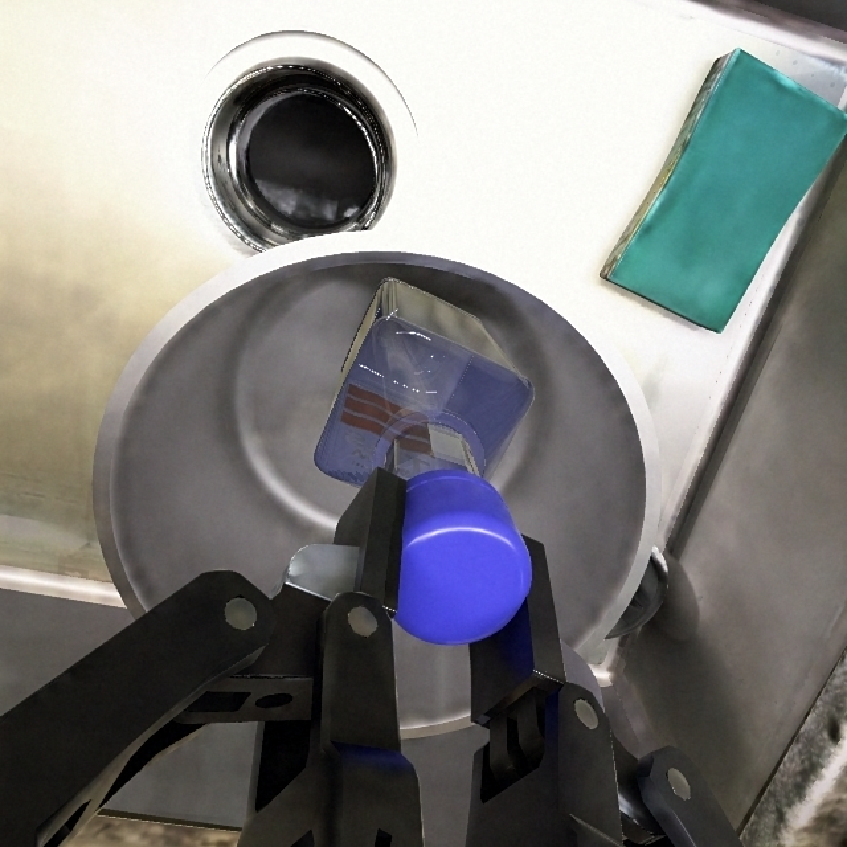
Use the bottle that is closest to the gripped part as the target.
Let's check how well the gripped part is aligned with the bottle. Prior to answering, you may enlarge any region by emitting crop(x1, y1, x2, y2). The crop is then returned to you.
crop(300, 410, 550, 660)
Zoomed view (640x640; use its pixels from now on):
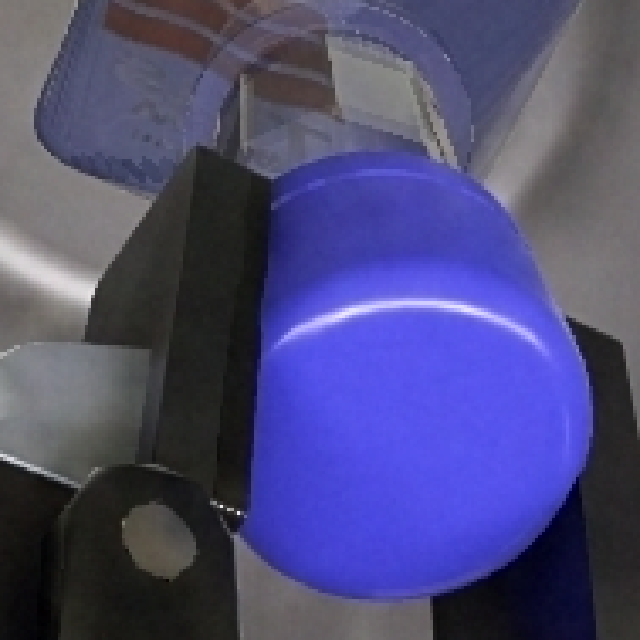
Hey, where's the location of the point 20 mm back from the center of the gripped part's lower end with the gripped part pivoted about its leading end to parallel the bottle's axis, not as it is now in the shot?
(385, 438)
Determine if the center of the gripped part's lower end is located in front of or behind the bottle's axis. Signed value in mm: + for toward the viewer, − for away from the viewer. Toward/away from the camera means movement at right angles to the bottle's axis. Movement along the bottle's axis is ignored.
-3
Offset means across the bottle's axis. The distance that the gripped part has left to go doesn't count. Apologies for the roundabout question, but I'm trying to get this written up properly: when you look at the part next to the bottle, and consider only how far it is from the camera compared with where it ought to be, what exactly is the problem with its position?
It's too far from the camera
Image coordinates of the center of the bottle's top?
(341, 227)
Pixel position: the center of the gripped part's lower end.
(365, 310)
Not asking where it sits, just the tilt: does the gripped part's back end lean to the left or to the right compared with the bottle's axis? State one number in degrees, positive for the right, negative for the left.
4
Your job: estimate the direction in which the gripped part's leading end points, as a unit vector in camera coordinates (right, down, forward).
[-0.11, -0.32, 0.94]
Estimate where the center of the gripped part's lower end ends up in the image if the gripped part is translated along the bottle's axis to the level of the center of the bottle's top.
(355, 249)
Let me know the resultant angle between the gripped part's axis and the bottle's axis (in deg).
4 deg
